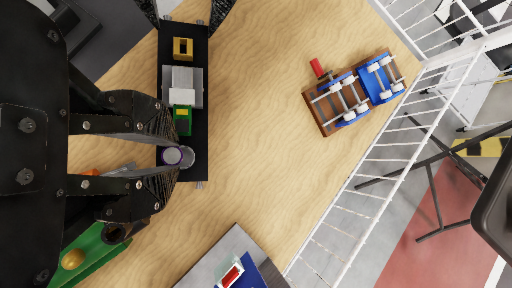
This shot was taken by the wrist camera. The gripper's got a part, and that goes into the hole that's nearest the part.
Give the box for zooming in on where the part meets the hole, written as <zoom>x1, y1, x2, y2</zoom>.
<zoom>120, 110, 220, 210</zoom>
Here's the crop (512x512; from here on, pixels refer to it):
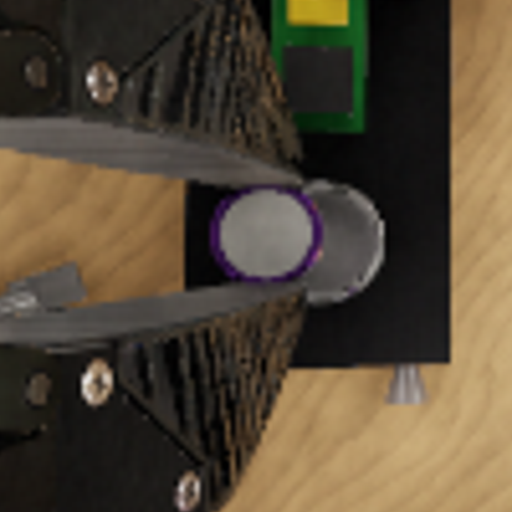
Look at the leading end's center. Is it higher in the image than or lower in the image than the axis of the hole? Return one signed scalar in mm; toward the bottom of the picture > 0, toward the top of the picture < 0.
-1.4
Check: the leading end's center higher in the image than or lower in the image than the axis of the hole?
higher
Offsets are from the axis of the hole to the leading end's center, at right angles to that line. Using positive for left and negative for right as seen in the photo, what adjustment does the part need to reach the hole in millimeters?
-7.8 mm
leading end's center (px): (271, 234)
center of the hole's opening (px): (319, 241)
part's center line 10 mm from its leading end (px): (266, 233)
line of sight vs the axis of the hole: 3°
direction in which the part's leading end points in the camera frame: [-0.27, 0.06, 0.96]
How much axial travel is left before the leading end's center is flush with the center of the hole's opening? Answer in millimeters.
Can't tell exactly when looking along the axis: roughly 2 to 26 mm. A side view would settle it.
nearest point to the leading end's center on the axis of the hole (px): (317, 242)
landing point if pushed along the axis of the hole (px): (274, 234)
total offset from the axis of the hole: 7.9 mm
